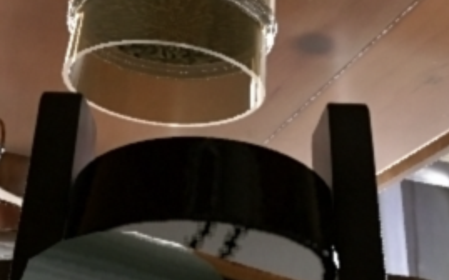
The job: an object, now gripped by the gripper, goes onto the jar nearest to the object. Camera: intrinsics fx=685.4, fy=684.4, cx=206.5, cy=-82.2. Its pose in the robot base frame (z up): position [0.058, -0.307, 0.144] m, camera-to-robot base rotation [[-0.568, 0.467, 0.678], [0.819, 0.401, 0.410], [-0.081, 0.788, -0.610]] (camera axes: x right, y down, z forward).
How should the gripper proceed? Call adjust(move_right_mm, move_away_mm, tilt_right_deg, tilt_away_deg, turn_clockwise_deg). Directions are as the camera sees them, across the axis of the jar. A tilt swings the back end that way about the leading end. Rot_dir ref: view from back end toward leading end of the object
adjust(-9.3, 3.2, -1, 11, 0)
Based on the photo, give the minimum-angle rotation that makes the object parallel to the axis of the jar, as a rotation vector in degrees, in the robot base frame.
[-5, 10, 0]
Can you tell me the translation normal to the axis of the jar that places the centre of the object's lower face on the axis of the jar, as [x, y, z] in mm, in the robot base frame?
[7.5, -6.4, 0.0]
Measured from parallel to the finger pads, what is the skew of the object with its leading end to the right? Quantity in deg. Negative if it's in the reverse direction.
2
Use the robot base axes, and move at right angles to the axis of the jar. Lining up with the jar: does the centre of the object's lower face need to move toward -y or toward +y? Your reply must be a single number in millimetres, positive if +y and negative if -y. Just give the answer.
-6.4
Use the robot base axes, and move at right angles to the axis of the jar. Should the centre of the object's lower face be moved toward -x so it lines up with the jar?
No
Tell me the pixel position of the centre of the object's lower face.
(202, 205)
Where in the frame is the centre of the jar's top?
(163, 88)
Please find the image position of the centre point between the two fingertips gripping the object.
(205, 106)
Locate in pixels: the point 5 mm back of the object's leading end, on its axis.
(201, 234)
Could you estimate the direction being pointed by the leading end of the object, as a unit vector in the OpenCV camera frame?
[0.05, -0.66, 0.75]
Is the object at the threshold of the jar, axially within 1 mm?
No
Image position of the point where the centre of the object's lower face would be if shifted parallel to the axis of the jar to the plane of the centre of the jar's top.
(212, 86)
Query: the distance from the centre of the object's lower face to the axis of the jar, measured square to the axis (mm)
9.9 mm
